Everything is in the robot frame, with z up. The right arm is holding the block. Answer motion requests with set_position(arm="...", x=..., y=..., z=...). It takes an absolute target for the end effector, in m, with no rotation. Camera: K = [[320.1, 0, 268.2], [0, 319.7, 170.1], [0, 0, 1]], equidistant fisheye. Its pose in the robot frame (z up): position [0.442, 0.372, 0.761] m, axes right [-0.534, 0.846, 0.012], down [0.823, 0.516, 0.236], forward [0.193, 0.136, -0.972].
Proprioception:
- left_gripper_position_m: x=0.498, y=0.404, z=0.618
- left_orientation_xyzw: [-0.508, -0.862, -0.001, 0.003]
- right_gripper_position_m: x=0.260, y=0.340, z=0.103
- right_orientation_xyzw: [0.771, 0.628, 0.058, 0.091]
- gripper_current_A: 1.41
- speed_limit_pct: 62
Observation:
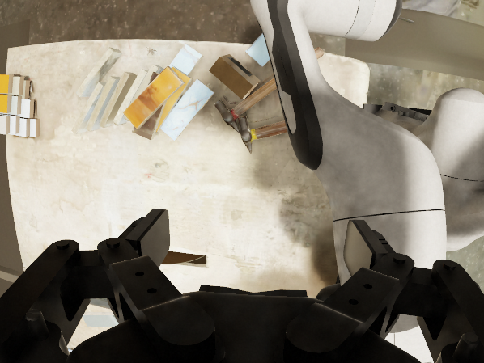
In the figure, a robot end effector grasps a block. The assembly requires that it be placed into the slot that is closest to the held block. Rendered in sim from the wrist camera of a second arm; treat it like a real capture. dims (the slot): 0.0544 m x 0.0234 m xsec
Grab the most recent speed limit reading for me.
62%
